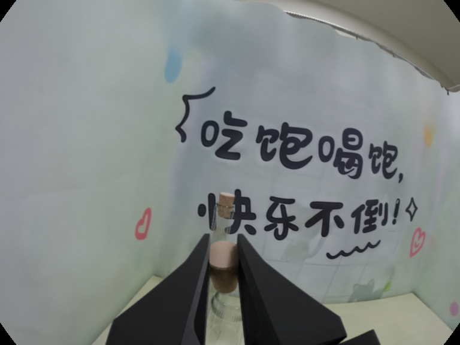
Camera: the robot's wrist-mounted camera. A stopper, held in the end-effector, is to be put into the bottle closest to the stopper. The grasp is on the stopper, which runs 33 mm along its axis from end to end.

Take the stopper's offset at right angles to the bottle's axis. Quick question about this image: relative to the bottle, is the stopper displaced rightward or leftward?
It's displaced leftward.
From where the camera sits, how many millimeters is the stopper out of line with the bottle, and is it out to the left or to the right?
8.3 mm, to the left
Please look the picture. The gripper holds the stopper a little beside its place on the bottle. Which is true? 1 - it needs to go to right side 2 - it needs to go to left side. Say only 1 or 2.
1
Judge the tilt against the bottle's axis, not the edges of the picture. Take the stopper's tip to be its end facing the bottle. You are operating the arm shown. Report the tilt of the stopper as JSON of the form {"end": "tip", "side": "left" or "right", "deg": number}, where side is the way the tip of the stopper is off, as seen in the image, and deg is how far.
{"end": "tip", "side": "right", "deg": 7}
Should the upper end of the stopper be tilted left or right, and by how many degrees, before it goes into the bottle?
Right, 7 degrees
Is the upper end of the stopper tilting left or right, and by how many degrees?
Left, 7 degrees
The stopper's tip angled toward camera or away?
away
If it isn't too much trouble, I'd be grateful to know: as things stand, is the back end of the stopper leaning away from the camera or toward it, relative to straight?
Toward
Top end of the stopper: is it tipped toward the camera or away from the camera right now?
toward
